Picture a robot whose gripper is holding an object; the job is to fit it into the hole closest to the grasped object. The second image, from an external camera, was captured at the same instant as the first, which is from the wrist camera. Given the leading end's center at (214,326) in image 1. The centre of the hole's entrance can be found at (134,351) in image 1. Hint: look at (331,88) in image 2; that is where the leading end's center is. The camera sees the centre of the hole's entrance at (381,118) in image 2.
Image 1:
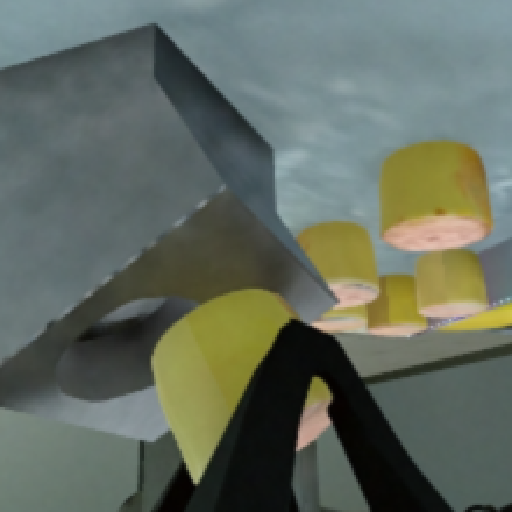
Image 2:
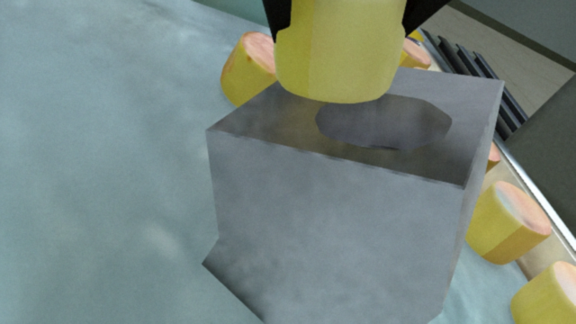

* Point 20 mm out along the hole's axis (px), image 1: (164,422)
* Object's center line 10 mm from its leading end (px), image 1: (232,361)
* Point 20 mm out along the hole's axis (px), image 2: (387,53)
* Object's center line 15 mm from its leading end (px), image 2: (337,41)
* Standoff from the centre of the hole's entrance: 4.2 mm
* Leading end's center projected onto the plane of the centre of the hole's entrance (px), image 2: (331,100)
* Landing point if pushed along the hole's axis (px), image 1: (207,313)
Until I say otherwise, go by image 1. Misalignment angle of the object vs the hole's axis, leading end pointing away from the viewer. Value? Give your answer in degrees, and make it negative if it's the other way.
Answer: -7
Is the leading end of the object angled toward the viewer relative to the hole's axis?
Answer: Yes
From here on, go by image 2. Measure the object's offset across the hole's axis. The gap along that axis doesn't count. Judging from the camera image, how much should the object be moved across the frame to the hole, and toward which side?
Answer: 15.7 mm toward the right
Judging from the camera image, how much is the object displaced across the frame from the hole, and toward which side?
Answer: 15.7 mm toward the left
